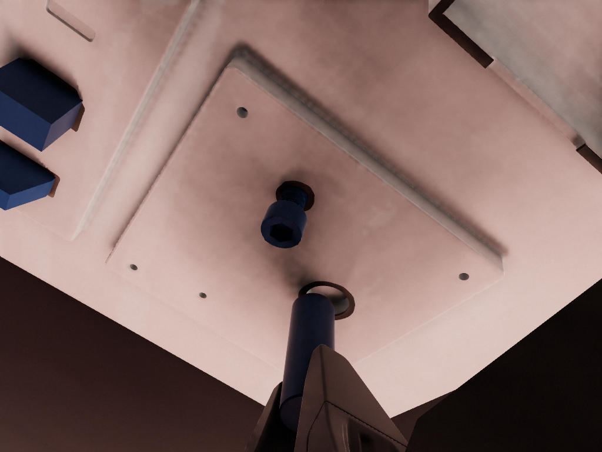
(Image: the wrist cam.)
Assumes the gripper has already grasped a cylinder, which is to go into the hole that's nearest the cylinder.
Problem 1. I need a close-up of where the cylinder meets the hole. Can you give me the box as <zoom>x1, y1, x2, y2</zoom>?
<zoom>230, 240, 370, 380</zoom>
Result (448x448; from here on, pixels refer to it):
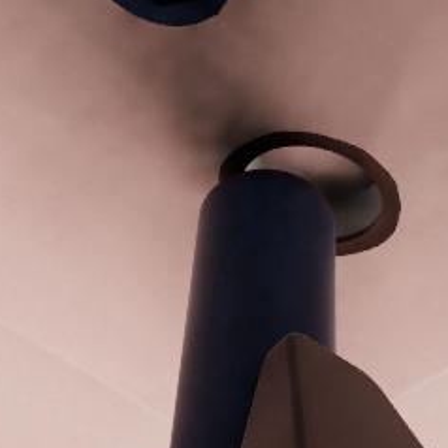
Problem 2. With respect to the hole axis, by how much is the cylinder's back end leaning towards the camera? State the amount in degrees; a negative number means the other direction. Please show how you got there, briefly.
Leading end at [266, 223]
20 mm back along its center line: [259, 338]
If it were straight, that would be at [231, 364]
The difference has a component of 26.5 px closer to the camera
At about 5.52 px/mm, that's 26.5 / 5.52 = 4.8 mm
Its back end leans asin(4.8 / 20) = 14° that way, so its leading end points farther from the camera
=> +14
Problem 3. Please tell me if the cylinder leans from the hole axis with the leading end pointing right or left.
left
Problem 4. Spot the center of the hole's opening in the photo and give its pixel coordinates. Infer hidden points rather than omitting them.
[310, 196]
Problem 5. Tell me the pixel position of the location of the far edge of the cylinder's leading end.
[256, 276]
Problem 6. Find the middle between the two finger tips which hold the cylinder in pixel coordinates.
[259, 432]
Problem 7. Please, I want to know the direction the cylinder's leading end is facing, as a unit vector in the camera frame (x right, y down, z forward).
[0.06, -0.45, 0.89]
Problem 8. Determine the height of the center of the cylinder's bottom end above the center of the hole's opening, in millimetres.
5.4 mm
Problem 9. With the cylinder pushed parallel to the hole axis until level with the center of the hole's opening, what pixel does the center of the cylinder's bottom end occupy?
[275, 189]
